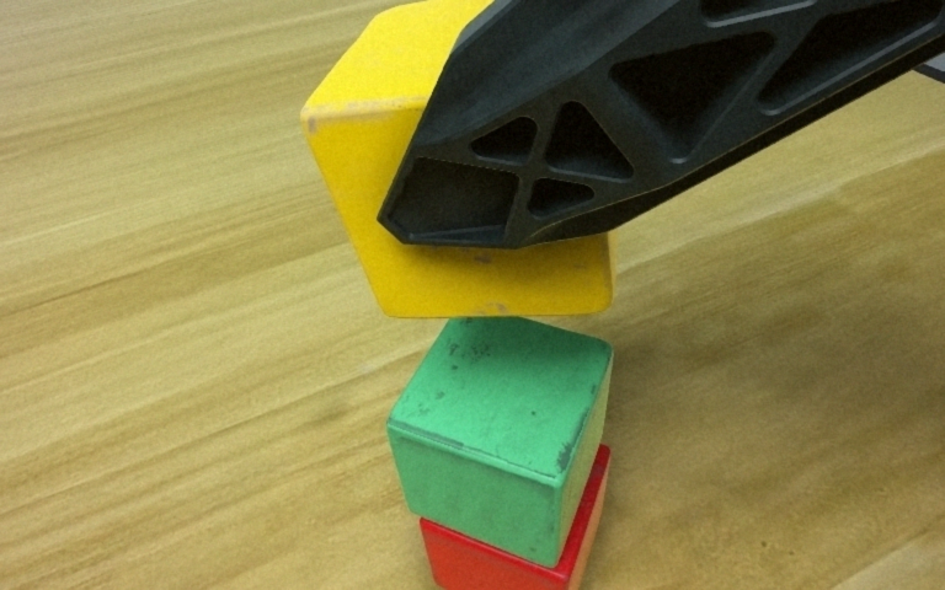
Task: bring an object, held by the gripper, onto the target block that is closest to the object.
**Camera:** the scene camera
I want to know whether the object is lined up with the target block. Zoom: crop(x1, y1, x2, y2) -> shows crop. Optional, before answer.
crop(300, 30, 820, 550)
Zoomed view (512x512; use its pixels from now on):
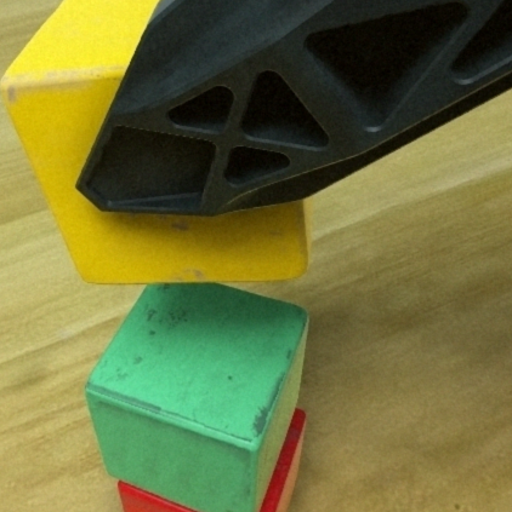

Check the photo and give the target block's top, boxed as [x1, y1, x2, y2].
[78, 263, 312, 451]

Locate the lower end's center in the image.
(206, 213)

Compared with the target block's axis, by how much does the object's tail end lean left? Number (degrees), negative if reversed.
8

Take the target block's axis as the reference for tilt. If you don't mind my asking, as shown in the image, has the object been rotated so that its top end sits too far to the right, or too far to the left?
Its top end sits 8° too far to the left.

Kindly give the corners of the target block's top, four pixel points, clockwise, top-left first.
(156, 263), (312, 305), (258, 451), (78, 387)

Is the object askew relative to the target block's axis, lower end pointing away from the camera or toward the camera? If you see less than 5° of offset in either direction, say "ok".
ok

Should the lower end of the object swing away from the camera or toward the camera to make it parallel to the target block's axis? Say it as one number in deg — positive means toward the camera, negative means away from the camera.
-3

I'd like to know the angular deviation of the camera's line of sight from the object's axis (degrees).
53°

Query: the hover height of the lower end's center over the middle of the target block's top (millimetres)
34.6 mm

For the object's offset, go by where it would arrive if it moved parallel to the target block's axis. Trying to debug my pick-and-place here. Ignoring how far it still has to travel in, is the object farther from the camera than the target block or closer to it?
Farther

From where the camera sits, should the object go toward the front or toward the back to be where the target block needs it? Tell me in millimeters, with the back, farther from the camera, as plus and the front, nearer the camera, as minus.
-4.5 mm

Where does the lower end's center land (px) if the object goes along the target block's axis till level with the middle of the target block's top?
(210, 328)

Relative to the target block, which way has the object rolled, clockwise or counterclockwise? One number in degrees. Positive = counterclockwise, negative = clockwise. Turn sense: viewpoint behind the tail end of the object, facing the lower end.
13

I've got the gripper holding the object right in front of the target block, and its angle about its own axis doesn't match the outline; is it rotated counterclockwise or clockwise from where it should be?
It's rotated 13° counterclockwise from where it should be.

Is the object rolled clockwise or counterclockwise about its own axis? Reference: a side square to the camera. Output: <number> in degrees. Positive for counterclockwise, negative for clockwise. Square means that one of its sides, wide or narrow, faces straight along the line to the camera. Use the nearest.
-16

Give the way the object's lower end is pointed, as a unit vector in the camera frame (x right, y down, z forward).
[0.21, 0.73, 0.65]

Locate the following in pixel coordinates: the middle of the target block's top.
(200, 344)

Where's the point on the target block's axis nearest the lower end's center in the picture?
(195, 229)
